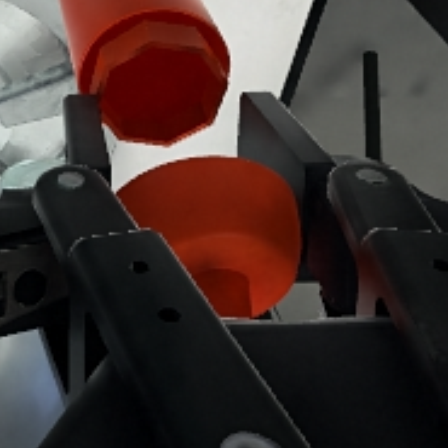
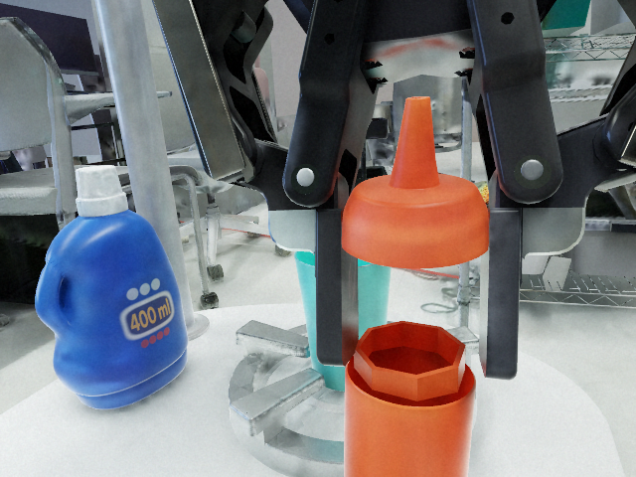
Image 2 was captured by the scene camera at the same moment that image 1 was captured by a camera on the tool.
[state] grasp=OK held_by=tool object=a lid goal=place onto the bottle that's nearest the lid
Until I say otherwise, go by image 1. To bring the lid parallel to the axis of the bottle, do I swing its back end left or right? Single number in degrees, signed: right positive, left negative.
2
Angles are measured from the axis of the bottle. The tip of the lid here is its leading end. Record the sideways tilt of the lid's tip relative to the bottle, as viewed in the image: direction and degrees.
Right, 2°
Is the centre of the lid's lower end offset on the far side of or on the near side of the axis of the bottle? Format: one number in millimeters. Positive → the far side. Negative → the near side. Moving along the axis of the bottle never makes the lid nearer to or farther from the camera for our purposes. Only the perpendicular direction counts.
3.5
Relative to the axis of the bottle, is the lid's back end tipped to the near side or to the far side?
far side
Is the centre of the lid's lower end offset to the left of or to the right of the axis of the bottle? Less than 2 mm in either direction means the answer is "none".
none
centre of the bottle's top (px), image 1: x=159, y=96
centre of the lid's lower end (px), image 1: x=195, y=220
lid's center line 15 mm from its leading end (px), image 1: x=214, y=297
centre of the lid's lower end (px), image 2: x=413, y=238
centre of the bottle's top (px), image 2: x=408, y=346
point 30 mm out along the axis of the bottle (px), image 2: x=408, y=238
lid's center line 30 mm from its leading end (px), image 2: x=411, y=109
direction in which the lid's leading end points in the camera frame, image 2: [0.09, 0.92, 0.38]
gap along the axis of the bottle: 31.1 mm
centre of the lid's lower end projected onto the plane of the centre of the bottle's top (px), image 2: x=412, y=353
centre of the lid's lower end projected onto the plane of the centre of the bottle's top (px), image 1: x=164, y=108
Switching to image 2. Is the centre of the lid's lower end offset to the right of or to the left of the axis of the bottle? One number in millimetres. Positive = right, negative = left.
1.0
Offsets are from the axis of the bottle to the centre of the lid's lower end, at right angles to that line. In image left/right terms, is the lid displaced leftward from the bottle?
No
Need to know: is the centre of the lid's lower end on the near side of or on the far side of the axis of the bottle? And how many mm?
near side, 3.4 mm
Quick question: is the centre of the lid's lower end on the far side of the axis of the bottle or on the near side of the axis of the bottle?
near side
